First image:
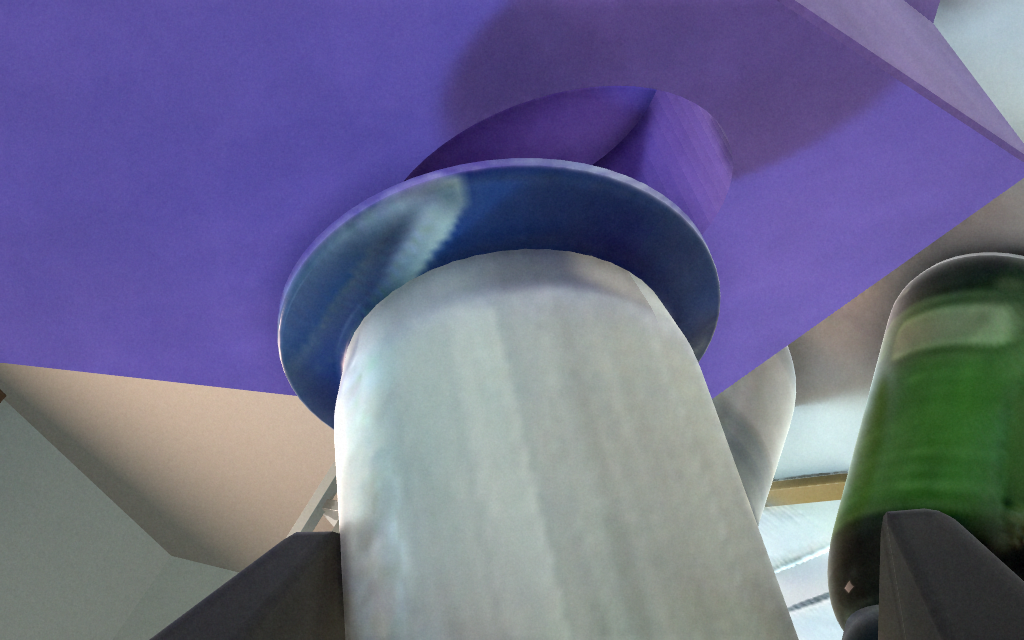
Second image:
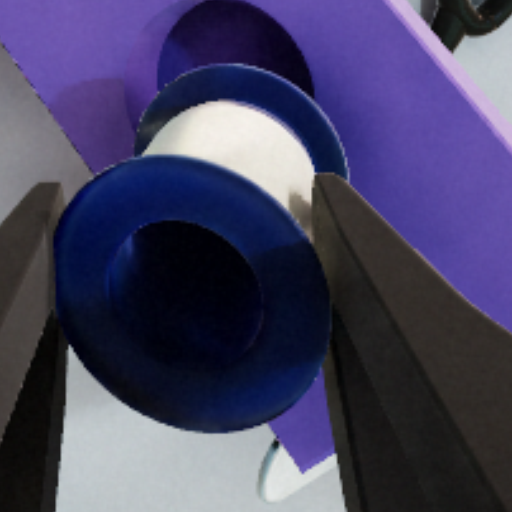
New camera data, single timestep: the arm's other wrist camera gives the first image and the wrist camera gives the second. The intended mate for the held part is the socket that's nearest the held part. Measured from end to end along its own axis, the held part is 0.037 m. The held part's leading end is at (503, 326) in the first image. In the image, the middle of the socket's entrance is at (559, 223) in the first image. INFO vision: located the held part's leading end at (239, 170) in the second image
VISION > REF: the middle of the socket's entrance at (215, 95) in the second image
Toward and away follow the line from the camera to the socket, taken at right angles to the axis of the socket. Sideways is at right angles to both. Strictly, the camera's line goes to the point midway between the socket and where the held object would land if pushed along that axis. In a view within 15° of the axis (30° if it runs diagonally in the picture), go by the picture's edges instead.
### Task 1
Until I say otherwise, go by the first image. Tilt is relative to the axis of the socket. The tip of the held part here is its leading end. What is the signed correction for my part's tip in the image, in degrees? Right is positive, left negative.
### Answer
-5°

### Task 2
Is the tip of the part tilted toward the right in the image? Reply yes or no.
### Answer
yes

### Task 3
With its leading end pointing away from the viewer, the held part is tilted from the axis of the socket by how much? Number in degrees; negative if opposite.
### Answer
10

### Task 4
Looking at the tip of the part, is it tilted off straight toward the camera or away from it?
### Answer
Away

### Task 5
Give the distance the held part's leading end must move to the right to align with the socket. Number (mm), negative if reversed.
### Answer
6.8

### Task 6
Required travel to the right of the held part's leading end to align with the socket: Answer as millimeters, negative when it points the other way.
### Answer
6.8

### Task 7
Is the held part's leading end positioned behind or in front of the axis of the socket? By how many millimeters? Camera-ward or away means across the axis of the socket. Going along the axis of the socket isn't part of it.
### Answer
In front, 9.2 mm

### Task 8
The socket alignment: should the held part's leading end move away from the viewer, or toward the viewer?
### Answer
Away
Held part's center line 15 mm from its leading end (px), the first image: (544, 512)
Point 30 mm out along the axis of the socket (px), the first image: (697, 556)
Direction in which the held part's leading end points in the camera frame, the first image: [-0.17, -0.75, 0.64]
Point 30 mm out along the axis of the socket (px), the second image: (147, 120)
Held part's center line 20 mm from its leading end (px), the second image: (211, 228)
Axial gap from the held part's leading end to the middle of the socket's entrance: 12.6 mm
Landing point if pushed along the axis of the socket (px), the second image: (260, 155)
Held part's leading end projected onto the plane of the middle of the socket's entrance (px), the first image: (455, 191)
